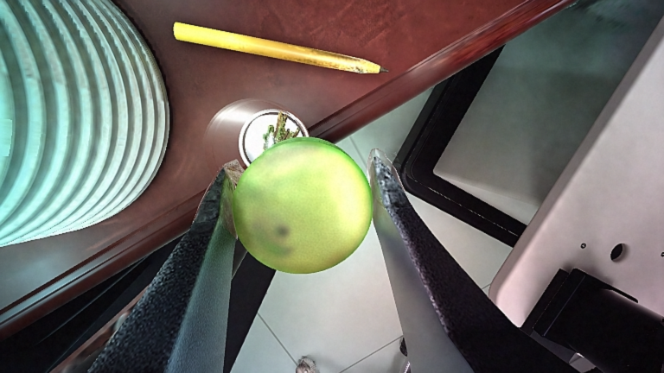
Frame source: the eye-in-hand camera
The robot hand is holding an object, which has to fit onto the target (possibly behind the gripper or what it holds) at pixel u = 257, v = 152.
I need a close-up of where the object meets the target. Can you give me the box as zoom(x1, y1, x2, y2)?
zoom(160, 10, 480, 330)
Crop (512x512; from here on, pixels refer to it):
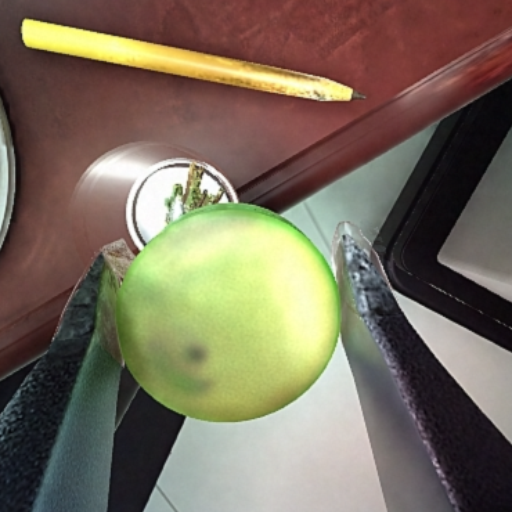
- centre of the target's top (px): [155, 228]
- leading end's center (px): [231, 300]
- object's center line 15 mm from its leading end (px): [233, 320]
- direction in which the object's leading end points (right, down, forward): [-0.12, -0.26, 0.96]
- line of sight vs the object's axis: 18°
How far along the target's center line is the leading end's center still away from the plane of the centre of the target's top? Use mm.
Hard to tell when looking along the axis: probably 0 to 13 mm. A side view would settle it.
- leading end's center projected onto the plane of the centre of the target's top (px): [231, 291]
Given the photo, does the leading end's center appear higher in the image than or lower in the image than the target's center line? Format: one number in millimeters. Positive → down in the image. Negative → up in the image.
+17.9
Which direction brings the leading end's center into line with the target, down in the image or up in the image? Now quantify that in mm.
up, 17.9 mm
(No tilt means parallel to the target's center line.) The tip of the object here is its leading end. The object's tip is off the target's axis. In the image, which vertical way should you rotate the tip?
Down
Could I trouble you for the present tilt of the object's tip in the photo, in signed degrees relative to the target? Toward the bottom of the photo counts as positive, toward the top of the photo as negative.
-4°
